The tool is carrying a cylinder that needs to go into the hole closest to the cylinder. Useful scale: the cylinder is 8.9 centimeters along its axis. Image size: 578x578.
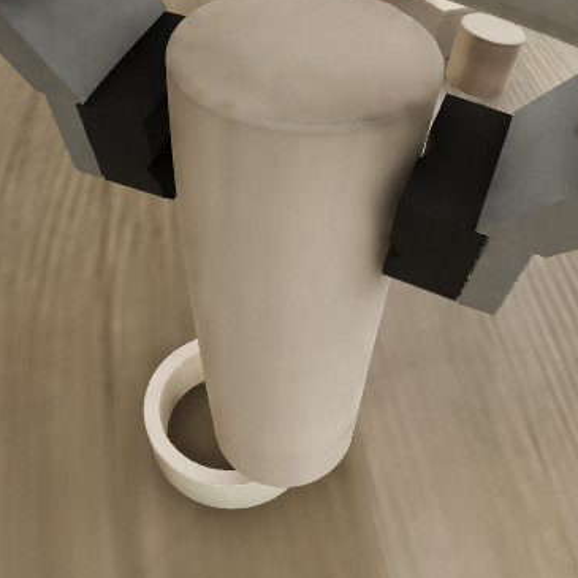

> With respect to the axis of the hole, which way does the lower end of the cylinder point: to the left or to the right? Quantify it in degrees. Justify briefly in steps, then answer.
Lower end at (284, 424)
50 mm back along its center line: (291, 273)
If it were straight, that would be at (295, 266)
The difference has a component of 4.6 px to the left
At about 6.71 px/mm, that's 4.6 / 6.71 = 0.7 mm
Its top leans asin(0.7 / 50) = 1° that way, so its lower end points to the right
Answer: 1 deg right
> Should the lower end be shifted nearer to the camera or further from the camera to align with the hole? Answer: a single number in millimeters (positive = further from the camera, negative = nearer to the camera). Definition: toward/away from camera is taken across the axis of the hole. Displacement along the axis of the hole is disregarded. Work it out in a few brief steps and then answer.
Lower end at (284, 424), hole at (230, 404)
Gap along the axis ≈ 7.0 mm
Pushed straight in, it lands at (283, 438)
Its miss has a component of 35.5 px nearer to the camera
Scale that way ≈ 3.94 px/mm
Offset = 35.5 / 3.94 = 9.0 mm
Answer: +9.0
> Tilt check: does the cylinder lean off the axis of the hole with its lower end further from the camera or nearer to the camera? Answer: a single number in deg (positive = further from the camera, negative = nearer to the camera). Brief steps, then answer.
If it were straight, the cylinder would be seen about 28° from end-on
It's seen about 26° from end-on
Its top leans 28 - 26 = 2° nearer to the camera, so its lower end points further from the camera
Answer: +2
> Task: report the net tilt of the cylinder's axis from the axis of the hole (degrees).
2
